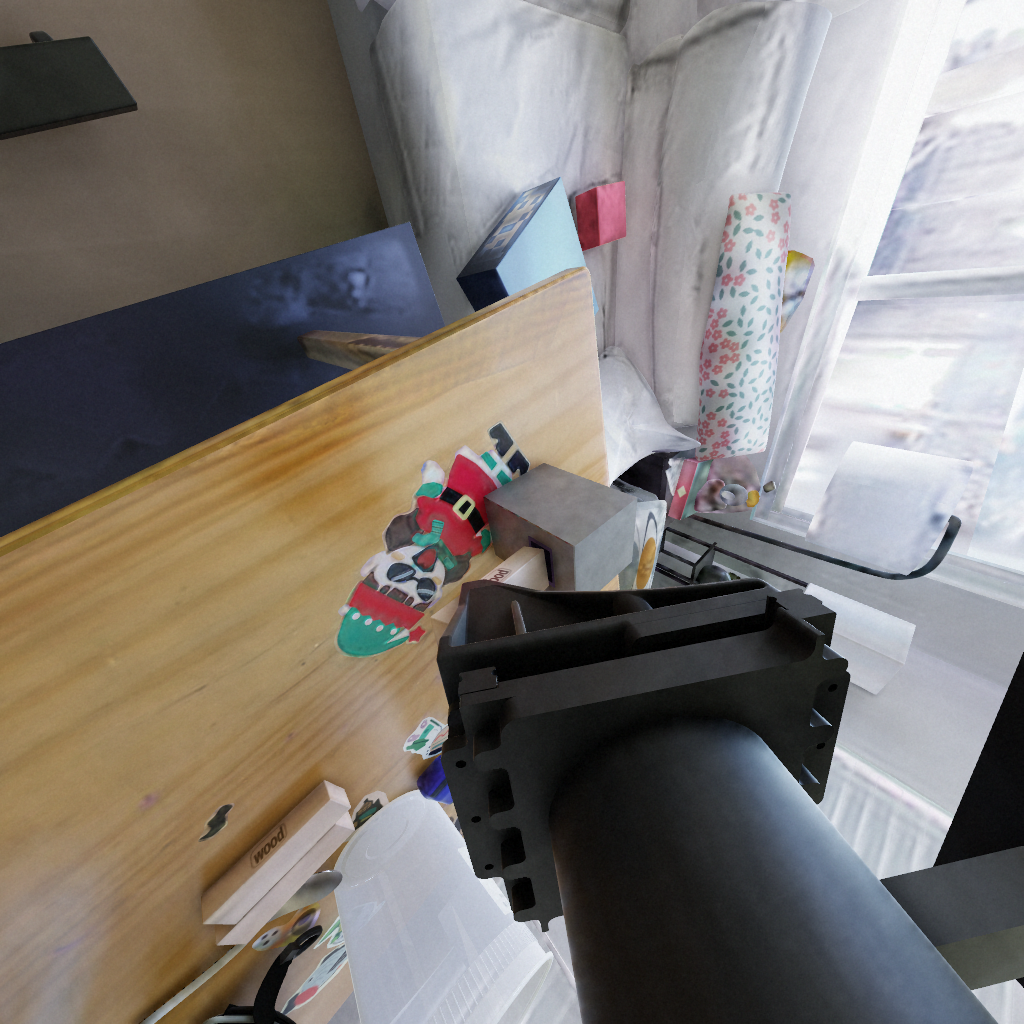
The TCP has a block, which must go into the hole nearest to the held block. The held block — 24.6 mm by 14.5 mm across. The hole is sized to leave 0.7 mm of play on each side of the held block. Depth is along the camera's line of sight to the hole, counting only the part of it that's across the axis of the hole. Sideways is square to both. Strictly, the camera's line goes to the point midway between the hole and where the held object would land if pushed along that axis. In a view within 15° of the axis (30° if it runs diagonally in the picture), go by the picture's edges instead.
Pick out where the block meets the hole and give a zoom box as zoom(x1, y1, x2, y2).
zoom(470, 530, 570, 630)
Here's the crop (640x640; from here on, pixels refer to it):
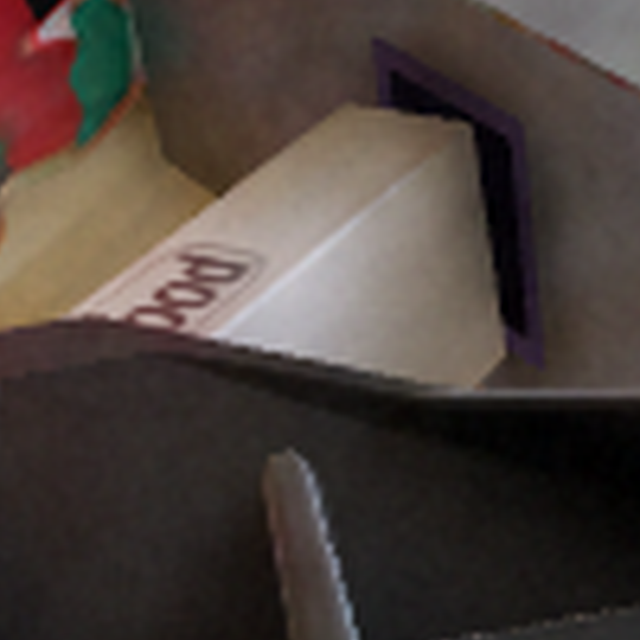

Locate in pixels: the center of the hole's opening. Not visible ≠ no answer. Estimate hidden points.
[459, 205]

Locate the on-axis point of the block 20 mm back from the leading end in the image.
[304, 335]

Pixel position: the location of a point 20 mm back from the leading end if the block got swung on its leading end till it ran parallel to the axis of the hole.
[267, 348]

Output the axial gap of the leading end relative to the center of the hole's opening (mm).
5.3 mm

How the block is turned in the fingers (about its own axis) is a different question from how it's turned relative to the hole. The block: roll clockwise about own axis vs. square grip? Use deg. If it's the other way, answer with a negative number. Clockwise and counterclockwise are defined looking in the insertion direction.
-1

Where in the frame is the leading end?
[426, 228]

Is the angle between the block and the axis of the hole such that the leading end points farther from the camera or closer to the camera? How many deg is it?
Farther, 18 degrees

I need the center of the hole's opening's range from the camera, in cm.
21.7 cm

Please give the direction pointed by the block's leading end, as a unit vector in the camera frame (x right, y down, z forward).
[0.58, -0.35, 0.73]

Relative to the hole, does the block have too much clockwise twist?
No.

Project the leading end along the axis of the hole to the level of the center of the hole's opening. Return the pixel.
[466, 198]
